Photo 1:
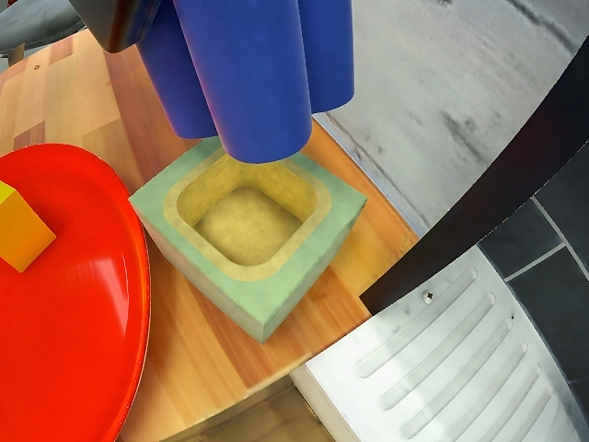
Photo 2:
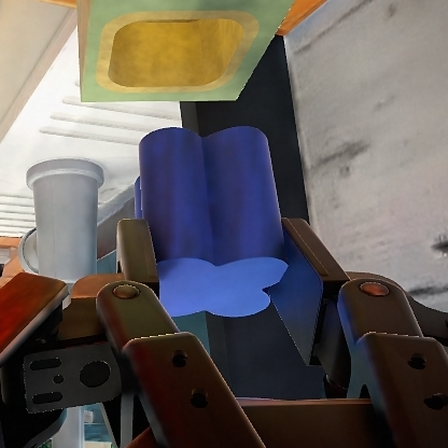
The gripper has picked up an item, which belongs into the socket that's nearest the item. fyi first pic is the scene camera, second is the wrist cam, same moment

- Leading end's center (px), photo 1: (261, 104)
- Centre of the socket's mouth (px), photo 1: (246, 199)
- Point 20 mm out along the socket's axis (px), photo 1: (245, 156)
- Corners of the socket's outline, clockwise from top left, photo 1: (165, 203), (244, 139), (328, 196), (251, 279)
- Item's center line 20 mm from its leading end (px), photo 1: (243, 23)
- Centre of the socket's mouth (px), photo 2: (172, 56)
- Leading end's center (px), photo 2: (197, 166)
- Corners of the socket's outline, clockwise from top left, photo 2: (116, 19), (252, 18), (217, 86), (105, 87)
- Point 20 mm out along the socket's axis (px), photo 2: (177, 117)
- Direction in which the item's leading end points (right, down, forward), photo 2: [0.00, -0.88, 0.48]
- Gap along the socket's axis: 35.0 mm
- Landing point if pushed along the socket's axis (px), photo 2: (188, 57)
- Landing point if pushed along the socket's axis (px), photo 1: (259, 191)
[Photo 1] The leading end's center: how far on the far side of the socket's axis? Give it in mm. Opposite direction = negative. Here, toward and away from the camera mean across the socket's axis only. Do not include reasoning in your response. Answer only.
3.1
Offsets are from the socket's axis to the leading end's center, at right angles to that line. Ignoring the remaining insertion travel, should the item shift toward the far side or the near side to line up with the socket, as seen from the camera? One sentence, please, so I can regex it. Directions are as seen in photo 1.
It should shift toward the near side.
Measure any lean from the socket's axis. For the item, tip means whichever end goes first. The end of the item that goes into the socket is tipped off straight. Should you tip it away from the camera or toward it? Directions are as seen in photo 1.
away
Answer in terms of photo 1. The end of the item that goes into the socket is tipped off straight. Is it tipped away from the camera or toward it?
toward
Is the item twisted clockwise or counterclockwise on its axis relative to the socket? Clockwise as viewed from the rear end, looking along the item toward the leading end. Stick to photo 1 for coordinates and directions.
Counterclockwise
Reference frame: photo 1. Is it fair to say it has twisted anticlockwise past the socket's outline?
Yes
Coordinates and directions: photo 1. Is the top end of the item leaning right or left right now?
Left
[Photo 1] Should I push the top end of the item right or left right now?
Right
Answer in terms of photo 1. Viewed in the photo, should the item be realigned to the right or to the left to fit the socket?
Left
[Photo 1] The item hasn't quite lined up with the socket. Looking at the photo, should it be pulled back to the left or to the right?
It should be pulled back to the left.
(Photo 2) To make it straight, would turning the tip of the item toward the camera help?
Yes
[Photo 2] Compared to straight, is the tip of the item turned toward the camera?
No
